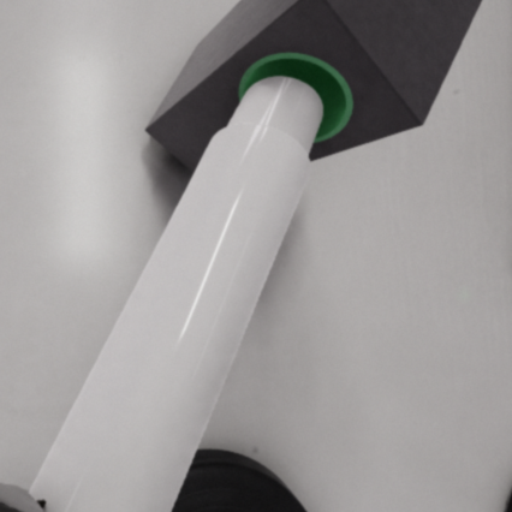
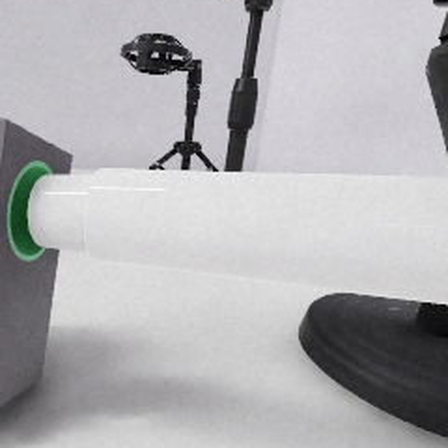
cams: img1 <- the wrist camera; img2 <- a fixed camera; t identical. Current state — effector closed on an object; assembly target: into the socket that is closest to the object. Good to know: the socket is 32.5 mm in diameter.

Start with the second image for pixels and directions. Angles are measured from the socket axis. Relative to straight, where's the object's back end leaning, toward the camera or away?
It's leaning away from the camera.
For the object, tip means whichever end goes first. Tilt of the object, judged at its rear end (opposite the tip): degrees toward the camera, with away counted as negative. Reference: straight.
-2°
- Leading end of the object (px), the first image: (282, 108)
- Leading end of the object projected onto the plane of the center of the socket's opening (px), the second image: (32, 209)
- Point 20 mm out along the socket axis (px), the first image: (264, 152)
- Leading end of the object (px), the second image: (43, 211)
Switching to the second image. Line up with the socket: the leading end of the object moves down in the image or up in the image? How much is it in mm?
1 mm down
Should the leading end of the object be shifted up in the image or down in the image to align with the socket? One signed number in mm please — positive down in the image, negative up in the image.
1
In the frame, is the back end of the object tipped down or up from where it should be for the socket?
up
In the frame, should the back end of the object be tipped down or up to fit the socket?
down
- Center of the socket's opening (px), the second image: (35, 211)
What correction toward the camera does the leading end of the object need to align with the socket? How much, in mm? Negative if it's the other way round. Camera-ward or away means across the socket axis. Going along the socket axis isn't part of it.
-2
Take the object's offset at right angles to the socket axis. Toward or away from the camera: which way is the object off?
Toward the camera
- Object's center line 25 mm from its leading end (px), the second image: (111, 216)
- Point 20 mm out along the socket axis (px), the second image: (86, 218)
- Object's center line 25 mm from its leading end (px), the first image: (252, 171)
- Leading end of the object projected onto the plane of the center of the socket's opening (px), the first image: (287, 97)
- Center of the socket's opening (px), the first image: (291, 103)
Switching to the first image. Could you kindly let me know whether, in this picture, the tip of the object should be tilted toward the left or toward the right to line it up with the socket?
The tip should be tilted toward the right.
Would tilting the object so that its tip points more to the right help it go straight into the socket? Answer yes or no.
yes
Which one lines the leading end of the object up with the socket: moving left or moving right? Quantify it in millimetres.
2 mm right
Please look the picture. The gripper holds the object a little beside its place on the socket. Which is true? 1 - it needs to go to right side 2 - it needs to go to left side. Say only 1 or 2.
1
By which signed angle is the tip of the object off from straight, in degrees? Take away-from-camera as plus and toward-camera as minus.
+2°
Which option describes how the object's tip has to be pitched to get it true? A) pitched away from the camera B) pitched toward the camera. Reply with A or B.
B
